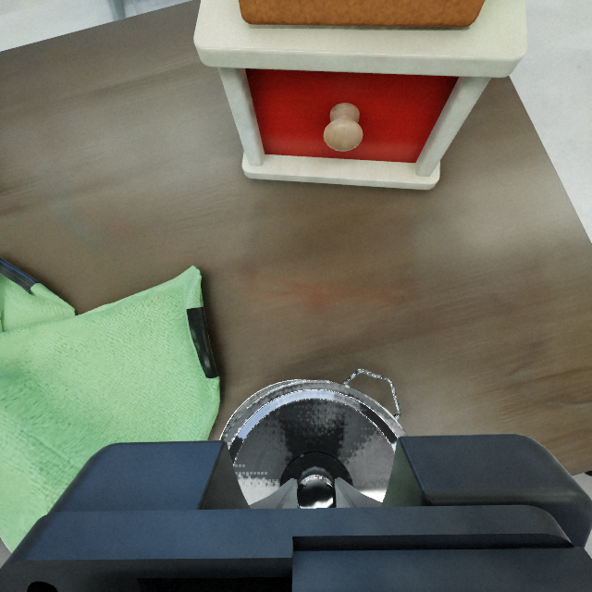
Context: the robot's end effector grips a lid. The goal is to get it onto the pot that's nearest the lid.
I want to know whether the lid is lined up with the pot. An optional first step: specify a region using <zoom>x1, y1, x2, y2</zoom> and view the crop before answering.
<zoom>150, 270, 470, 590</zoom>
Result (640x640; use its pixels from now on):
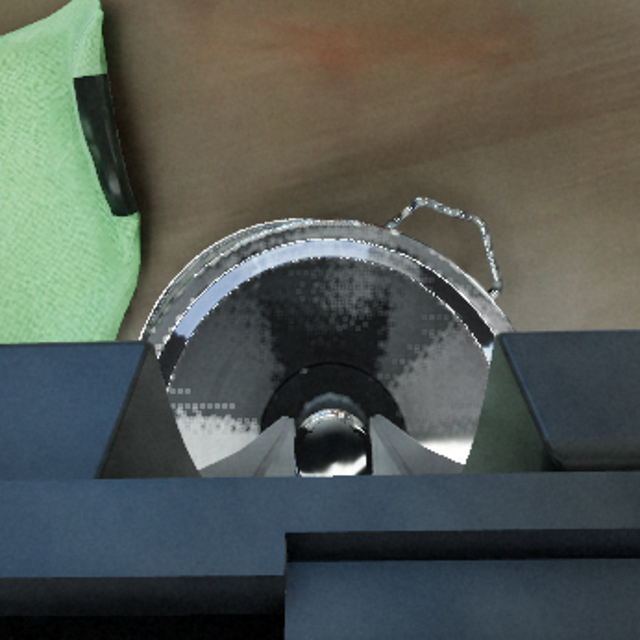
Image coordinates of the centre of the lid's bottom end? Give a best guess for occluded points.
[332, 441]
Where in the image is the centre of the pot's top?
[301, 401]
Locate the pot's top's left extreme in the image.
[126, 387]
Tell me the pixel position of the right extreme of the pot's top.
[482, 415]
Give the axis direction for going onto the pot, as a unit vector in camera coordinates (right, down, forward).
[0.05, 0.21, 0.98]
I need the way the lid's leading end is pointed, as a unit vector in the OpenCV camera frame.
[0.05, 0.30, 0.95]
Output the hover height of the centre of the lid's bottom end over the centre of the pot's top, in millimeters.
34.4
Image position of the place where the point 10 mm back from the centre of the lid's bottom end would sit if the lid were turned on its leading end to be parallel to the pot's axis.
[333, 459]
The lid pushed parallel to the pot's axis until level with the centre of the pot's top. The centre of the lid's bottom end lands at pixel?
[331, 395]
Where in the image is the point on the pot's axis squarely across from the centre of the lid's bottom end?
[296, 448]
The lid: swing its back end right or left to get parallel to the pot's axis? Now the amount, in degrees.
0°
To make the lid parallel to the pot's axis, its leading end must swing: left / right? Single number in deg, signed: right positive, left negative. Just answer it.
0
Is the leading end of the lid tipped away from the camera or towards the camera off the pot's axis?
Away
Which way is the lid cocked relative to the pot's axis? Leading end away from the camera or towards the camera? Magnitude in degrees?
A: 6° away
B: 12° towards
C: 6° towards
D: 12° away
A
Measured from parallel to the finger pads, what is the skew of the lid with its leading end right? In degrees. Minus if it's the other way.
0
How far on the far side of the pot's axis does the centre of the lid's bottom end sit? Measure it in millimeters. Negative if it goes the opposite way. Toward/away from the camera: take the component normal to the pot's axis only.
-2.0
